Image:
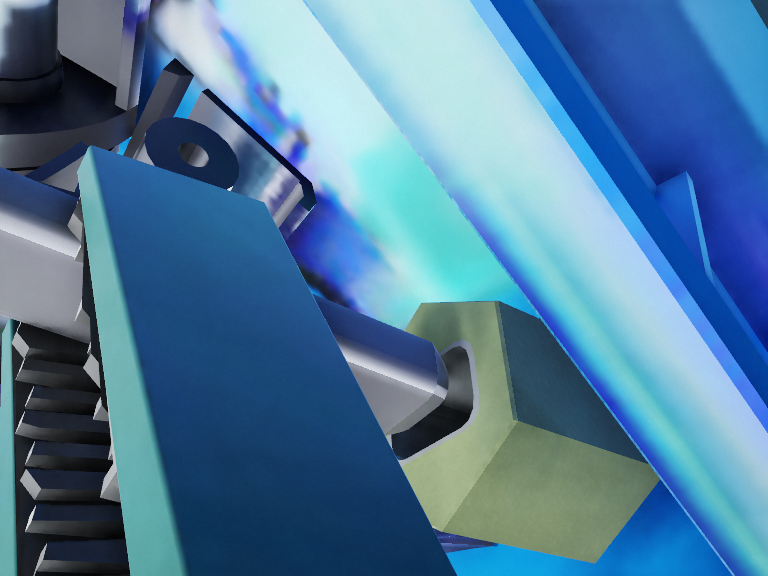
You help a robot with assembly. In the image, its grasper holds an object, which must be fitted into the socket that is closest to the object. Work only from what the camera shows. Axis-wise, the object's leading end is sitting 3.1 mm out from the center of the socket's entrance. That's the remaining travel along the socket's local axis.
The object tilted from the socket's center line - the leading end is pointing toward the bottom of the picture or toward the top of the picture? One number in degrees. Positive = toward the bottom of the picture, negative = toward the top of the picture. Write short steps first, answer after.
Leading end at [421, 396]
50 mm back along its center line: [122, 287]
If it were straight, that would be at [120, 299]
The difference has a component of 12.1 px toward the top of the picture
At about 7.68 px/mm, that's 12.1 / 7.68 = 1.6 mm
Its rear end leans asin(1.6 / 50) = 2° that way, so its leading end points toward the bottom of the picture
Answer: 2
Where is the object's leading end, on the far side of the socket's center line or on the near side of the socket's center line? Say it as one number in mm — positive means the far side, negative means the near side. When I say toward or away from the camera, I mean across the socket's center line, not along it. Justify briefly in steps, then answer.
Leading end at [421, 396], socket at [428, 403]
Gap along the axis ≈ 3.1 mm
Pushed straight in, it lands at [435, 401]
Its miss has a component of 5.9 px to the near side
Scale that way ≈ 3.51 px/mm
Offset = 5.9 / 3.51 = 1.7 mm
Answer: -1.7
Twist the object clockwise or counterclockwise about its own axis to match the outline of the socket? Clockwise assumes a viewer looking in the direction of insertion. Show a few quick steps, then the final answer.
Across its leading end, its midline runs from [418, 374] to [423, 420]
Matched to the socket, that would run from [420, 373] to [422, 421]
So it's rolled about 5° counterclockwise
Answer: clockwise
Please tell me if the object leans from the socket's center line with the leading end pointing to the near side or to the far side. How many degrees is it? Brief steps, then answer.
Leading end at [421, 396]
50 mm back along its center line: [122, 287]
If it were straight, that would be at [120, 299]
The difference has a component of 2.3 px to the far side
At about 1.4 px/mm, that's 2.3 / 1.4 = 1.6 mm
Its rear end leans asin(1.6 / 50) = 2° that way, so its leading end points to the near side
Answer: near side, 2°
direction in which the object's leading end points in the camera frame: [0.82, 0.36, 0.45]
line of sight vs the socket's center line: 54°
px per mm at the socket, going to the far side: 3.5
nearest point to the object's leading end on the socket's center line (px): [414, 399]
